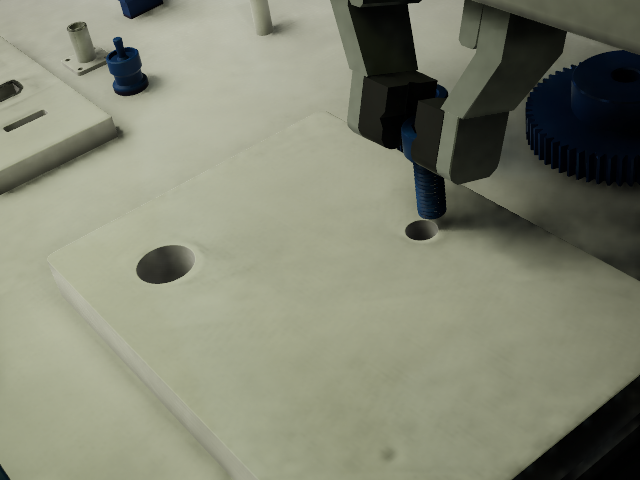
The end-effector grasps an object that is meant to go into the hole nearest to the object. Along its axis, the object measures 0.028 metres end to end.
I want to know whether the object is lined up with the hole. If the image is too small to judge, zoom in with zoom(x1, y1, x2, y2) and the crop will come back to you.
zoom(370, 150, 480, 260)
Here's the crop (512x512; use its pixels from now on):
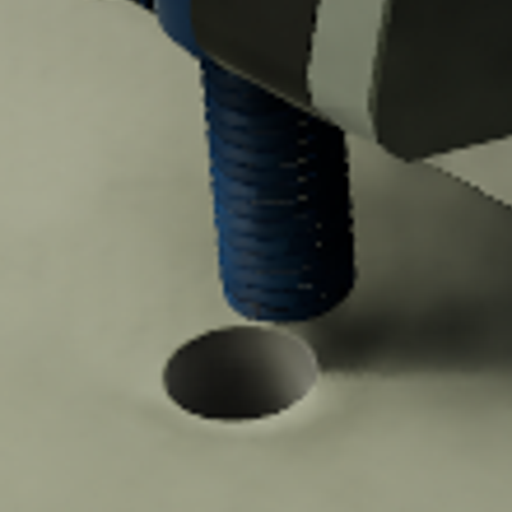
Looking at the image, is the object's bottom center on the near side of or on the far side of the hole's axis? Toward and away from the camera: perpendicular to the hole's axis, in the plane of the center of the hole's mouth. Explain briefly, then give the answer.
Bottom at x=288, y=283, hole at x=240, y=371
Gap along the axis ≈ 4.3 mm
Pushed straight in, it lands at x=294, y=339
Its miss has a component of 27.0 px to the far side
Scale that way ≈ 10.26 px/mm
Offset = 27.0 / 10.26 = 2.6 mm
Answer: Far side
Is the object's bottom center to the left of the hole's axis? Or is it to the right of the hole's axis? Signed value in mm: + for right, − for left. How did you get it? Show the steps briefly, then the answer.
Bottom at x=288, y=283, hole at x=240, y=371
Gap along the axis ≈ 4.3 mm
Pushed straight in, it lands at x=294, y=339
Its miss has a component of 56.4 px right
Scale that way ≈ 16.75 px/mm
Offset = 56.4 / 16.75 = 3.4 mm
Answer: +3.4
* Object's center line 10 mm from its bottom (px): x=277, y=147
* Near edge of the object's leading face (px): x=293, y=324
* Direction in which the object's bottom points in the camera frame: [0.14, 0.77, 0.62]
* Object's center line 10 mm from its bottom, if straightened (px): x=276, y=146
